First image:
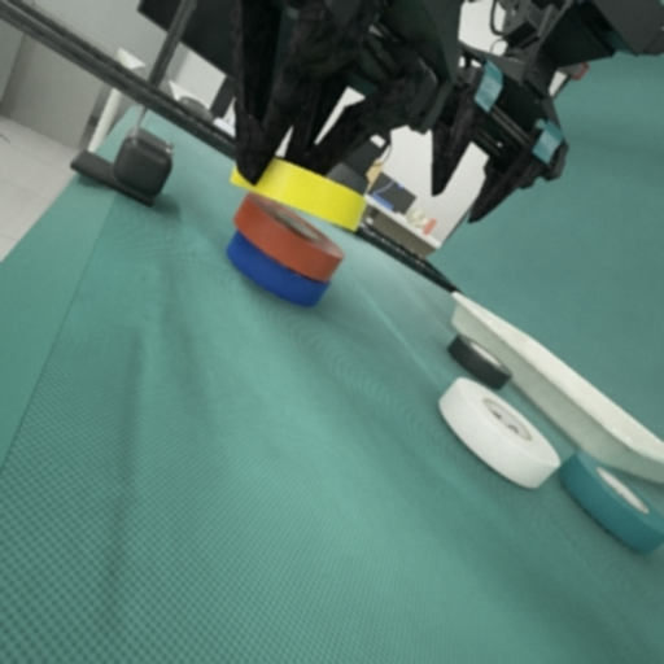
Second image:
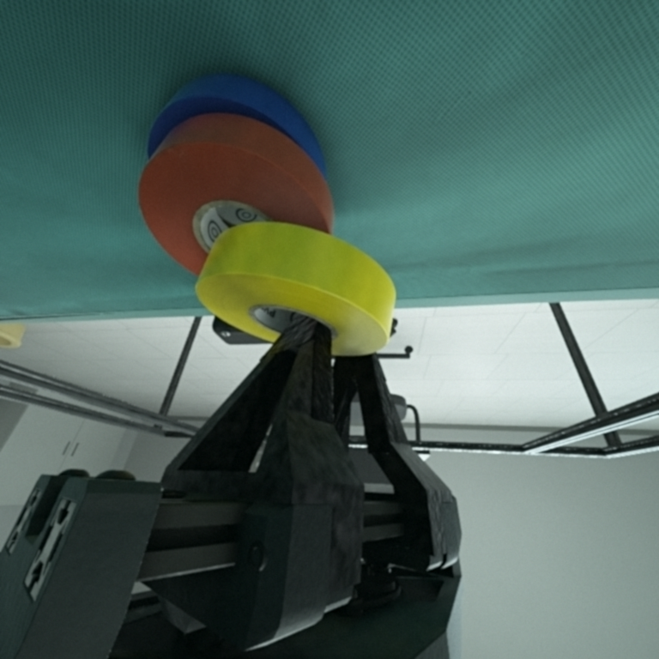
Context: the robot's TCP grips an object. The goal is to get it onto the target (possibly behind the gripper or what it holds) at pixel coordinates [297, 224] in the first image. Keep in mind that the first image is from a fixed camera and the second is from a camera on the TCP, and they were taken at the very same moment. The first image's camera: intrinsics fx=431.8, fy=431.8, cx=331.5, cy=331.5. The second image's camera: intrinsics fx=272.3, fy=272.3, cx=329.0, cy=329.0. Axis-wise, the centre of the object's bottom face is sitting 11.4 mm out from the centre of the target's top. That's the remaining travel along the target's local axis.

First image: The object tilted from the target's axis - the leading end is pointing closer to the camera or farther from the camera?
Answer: Closer
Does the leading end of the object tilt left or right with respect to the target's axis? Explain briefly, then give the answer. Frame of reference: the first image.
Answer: Leading end at (294, 207)
10 mm back along its center line: (300, 191)
If it were straight, that would be at (303, 192)
The difference has a component of 3.7 px left
At about 1.78 px/mm, that's 3.7 / 1.78 = 2.1 mm
Its tail end leans asin(2.1 / 10) = 12° that way, so its leading end points right
So: Right
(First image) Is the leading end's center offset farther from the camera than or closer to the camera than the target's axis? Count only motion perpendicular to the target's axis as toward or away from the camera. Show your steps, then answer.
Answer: The first image: leading end at (294, 207), target at (297, 224)
The second image: leading end at (304, 285), target at (240, 241)
Let g be the gap along the axis, d the offset away from the first image's camera, and s the offset to the right in the first image
s ≈ -7.2 mm
In the first image it looks 6.9 mm out along the axis: 0.99 g + 0.15 d = 6.9
In the second image it looks 29.6 mm across the axis (right is positive): -0.95 d - 0.3 s = 29.6
Solving: g = 11.3 mm, d = -28.9 mm
So: Closer
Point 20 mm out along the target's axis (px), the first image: (314, 198)
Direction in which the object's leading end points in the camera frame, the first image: [-0.36, 0.91, 0.23]
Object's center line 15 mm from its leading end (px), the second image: (295, 317)
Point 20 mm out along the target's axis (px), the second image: (228, 278)
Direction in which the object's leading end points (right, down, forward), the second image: [0.22, -0.92, 0.32]
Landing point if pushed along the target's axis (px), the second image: (307, 265)
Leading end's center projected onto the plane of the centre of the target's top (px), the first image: (284, 224)
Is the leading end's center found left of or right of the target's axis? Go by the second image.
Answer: Right
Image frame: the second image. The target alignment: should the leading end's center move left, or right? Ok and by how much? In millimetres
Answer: Left, 29.5 mm
